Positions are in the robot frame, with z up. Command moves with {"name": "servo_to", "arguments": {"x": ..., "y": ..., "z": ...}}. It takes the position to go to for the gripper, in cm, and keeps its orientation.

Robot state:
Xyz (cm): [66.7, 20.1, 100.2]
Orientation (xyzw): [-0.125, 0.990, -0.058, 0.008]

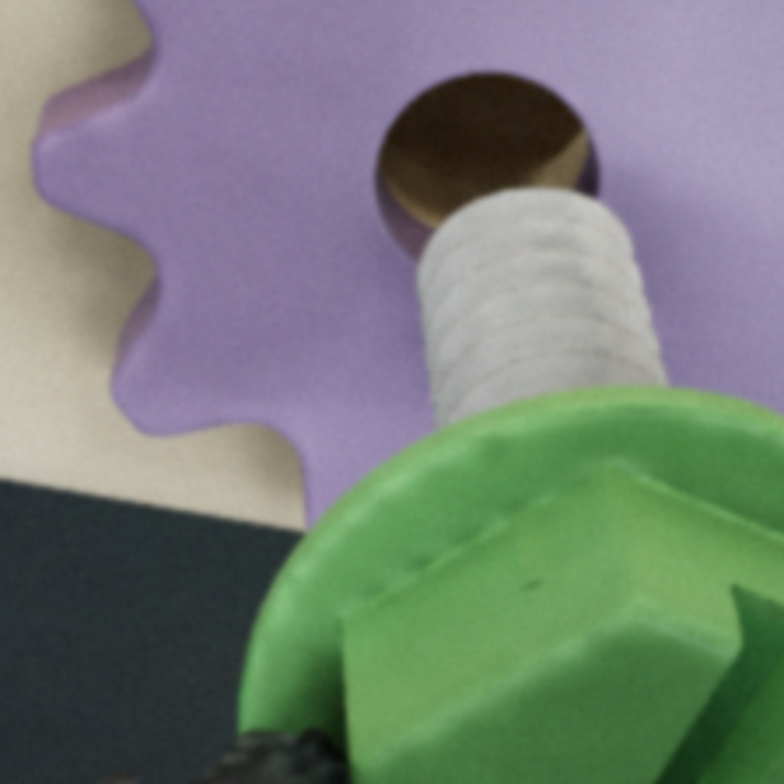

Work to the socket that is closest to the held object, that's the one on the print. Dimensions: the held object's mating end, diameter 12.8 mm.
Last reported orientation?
[-0.125, 0.990, -0.058, 0.008]
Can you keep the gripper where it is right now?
{"name": "servo_to", "arguments": {"x": 66.7, "y": 20.1, "z": 100.2}}
